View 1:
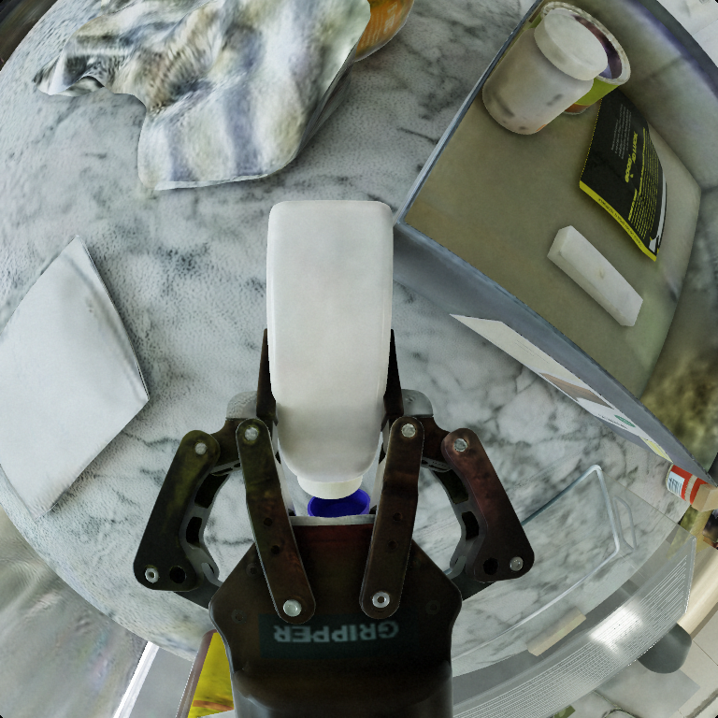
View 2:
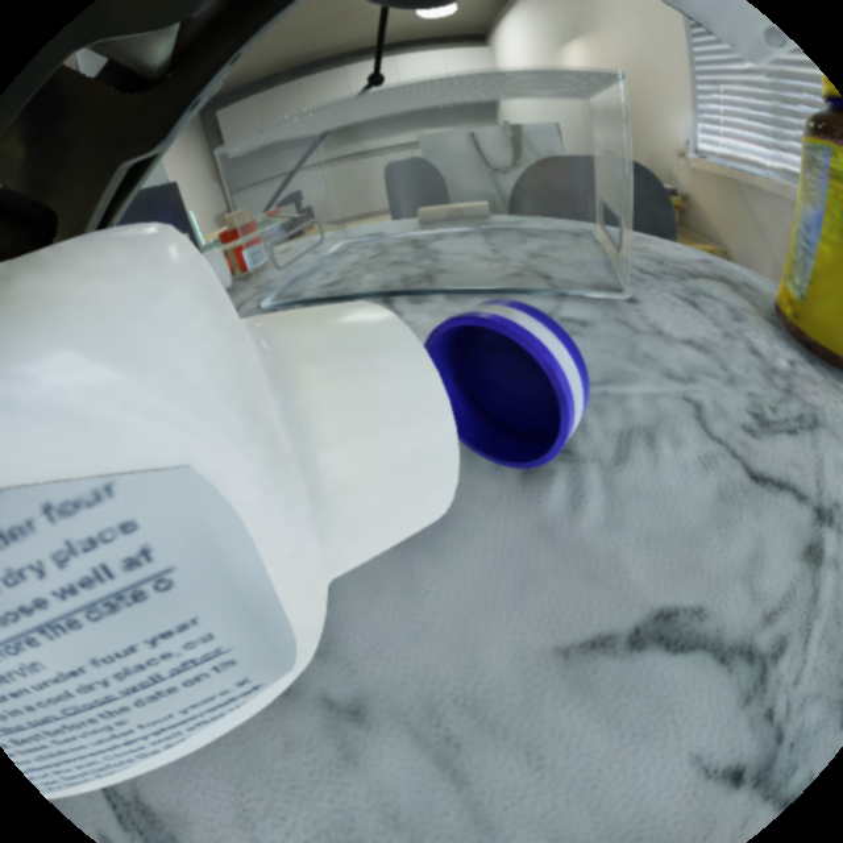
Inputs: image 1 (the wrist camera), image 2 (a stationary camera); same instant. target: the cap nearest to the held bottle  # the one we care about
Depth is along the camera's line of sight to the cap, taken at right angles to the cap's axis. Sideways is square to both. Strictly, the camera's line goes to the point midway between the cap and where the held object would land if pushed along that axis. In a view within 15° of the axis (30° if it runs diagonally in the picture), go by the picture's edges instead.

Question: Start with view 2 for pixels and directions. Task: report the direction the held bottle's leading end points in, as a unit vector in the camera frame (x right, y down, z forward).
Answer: [0.77, -0.31, 0.56]

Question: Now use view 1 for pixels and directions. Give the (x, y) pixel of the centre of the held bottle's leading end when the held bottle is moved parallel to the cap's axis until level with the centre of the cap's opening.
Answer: [339, 520]

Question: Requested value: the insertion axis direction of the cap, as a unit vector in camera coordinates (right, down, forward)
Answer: [0.14, 0.97, 0.22]

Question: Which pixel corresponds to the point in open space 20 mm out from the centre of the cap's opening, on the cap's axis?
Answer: [333, 477]

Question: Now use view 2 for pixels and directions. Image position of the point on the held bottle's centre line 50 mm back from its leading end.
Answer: [52, 542]

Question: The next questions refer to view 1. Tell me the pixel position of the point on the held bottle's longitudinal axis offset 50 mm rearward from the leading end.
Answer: [329, 396]

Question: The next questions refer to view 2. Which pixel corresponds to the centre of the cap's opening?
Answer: [488, 398]

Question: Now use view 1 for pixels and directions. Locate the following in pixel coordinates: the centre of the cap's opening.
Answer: [338, 504]

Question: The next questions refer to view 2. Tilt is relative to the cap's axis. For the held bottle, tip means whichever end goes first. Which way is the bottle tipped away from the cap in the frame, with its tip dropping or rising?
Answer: dropping

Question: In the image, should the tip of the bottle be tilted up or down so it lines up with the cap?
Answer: up

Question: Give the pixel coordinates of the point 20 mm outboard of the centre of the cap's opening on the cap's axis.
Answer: [433, 450]

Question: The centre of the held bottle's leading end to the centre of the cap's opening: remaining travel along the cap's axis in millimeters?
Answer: 31 mm

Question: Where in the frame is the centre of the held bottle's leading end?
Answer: [377, 416]

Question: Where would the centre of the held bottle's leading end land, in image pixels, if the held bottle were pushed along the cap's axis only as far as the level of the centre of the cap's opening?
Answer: [488, 334]

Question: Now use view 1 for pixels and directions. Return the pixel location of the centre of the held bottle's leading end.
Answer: [329, 476]

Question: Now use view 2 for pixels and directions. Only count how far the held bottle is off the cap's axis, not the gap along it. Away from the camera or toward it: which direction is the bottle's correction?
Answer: Away from the camera.

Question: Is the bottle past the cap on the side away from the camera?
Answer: No

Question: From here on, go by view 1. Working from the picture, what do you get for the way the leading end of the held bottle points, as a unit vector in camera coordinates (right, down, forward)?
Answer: [-0.04, 0.91, 0.41]
